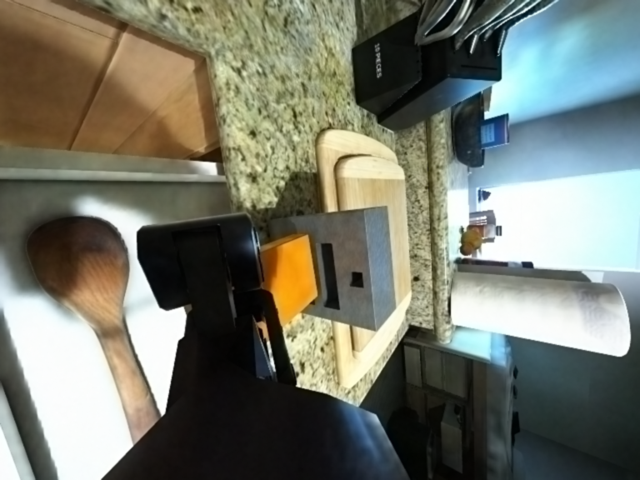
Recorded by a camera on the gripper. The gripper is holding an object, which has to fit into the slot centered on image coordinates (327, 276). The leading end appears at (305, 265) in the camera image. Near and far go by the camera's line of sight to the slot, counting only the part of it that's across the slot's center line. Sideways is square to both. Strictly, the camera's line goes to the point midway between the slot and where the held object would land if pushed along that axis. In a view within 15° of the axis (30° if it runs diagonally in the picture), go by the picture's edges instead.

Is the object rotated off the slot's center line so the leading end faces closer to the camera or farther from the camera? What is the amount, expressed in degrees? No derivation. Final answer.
5° farther
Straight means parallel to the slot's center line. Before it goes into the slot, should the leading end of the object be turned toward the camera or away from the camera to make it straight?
toward
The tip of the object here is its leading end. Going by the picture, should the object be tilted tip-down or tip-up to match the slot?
tip-down
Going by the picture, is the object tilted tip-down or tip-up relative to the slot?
tip-up
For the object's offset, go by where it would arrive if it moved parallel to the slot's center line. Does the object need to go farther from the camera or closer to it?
Closer to the camera, by 13.0 mm.
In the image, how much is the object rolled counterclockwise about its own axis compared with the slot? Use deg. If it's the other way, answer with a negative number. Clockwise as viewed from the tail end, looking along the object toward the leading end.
-2
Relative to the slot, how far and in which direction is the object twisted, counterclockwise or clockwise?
It's twisted 2° clockwise.
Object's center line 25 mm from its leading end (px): (291, 274)
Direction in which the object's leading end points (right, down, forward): [0.49, -0.25, 0.83]
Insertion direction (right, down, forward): [0.61, -0.18, 0.77]
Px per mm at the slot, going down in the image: 1.0
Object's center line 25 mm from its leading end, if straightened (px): (288, 272)
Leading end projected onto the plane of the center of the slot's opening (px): (311, 263)
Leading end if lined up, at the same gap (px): (322, 279)
